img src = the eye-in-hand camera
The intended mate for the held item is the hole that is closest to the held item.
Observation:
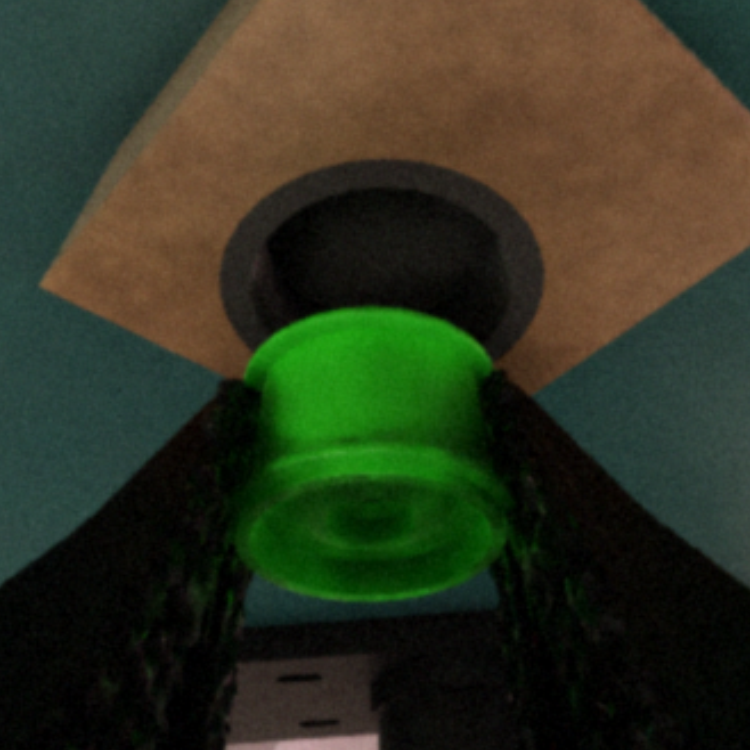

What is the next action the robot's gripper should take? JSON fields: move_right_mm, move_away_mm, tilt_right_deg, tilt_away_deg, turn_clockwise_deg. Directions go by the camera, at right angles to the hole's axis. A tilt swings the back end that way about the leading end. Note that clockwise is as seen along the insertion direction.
{"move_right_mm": 1.9, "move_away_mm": -10.7, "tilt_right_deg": 0, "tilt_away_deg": -3, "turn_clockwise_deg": 0}
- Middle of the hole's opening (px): (382, 293)
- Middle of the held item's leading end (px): (370, 381)
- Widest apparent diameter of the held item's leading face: 246 px
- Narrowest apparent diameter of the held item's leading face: 150 px
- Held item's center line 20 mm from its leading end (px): (371, 529)
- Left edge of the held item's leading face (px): (247, 383)
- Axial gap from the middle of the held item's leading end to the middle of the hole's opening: 6.1 mm
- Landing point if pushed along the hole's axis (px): (370, 346)
